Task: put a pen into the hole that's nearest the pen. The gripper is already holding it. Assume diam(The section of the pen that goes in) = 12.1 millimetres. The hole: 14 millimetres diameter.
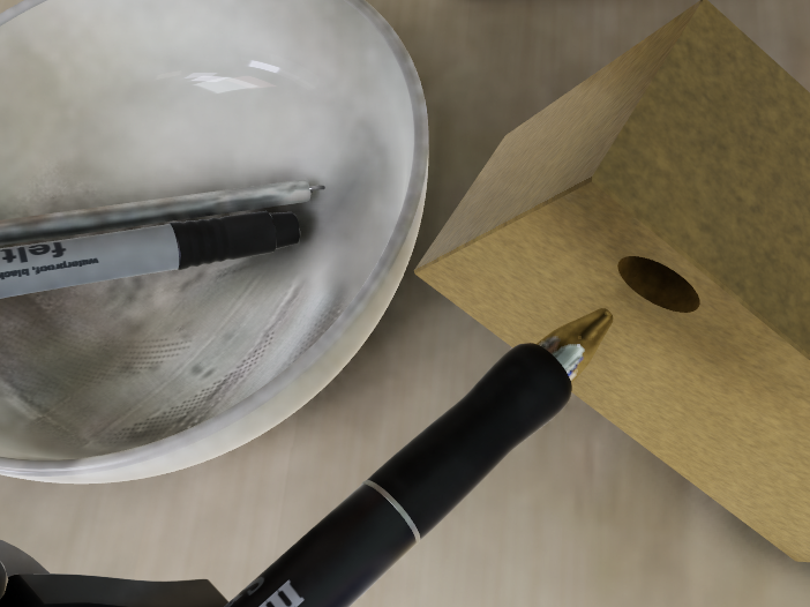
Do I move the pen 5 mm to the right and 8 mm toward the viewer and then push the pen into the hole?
No. Tilt the pen's rear end 15 deg to the right and 6 deg away from the viewer, pivoting on its leading end. Then make that move, and slide it straight in.
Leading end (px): (607, 314)
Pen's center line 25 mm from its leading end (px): (497, 415)
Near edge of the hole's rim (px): (668, 267)
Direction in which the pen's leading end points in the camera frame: [0.67, -0.58, 0.45]
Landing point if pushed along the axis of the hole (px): (622, 288)
